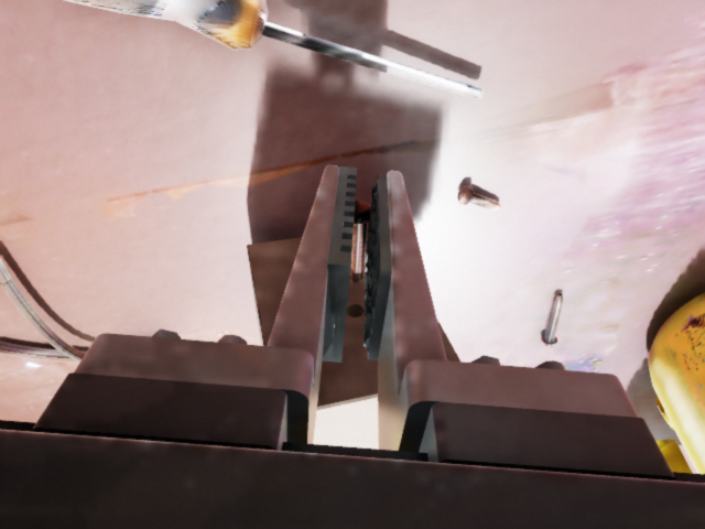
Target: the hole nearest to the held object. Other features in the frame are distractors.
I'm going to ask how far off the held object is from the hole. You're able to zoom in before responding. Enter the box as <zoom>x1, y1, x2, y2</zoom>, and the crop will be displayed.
<zoom>280, 160, 460, 340</zoom>
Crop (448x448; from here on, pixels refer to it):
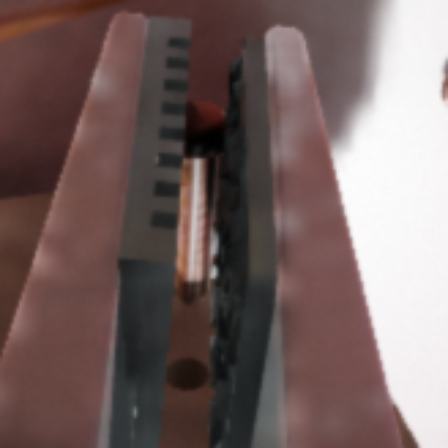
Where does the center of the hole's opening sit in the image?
(187, 374)
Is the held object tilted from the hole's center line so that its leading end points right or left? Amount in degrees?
0°
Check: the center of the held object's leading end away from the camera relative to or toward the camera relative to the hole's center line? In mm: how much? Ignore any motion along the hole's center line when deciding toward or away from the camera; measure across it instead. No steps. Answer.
Toward, 1.9 mm
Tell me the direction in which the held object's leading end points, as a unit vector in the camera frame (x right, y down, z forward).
[-0.02, 0.76, 0.65]
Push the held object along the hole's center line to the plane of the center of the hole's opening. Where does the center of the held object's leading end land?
(186, 385)
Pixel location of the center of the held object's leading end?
(190, 299)
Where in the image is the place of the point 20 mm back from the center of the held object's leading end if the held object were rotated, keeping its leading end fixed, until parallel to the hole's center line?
(197, 147)
